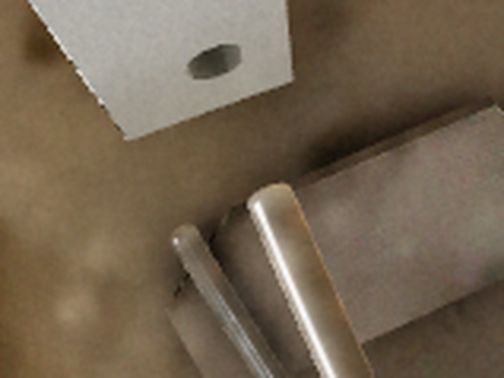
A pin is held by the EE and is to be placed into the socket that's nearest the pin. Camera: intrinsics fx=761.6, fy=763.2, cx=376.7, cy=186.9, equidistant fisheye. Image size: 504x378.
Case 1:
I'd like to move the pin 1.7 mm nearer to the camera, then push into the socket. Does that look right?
No. Tilt the pin's back end 2° to the left and 7° nearer to the camera, pivoting on its leading end. Then make that move, and guide it straight in.
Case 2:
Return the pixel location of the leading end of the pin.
(266, 189)
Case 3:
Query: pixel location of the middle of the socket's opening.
(216, 62)
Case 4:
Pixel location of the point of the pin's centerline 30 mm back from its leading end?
(344, 368)
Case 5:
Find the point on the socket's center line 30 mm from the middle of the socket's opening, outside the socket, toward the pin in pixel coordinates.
(278, 231)
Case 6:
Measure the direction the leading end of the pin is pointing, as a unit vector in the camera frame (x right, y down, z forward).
[-0.40, -0.91, 0.10]
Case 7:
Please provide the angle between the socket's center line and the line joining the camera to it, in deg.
64°
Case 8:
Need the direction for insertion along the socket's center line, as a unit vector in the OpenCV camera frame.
[-0.38, -0.90, 0.23]
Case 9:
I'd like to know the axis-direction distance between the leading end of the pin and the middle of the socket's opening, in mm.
22.8 mm
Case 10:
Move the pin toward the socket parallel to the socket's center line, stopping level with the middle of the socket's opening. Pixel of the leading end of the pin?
(221, 65)
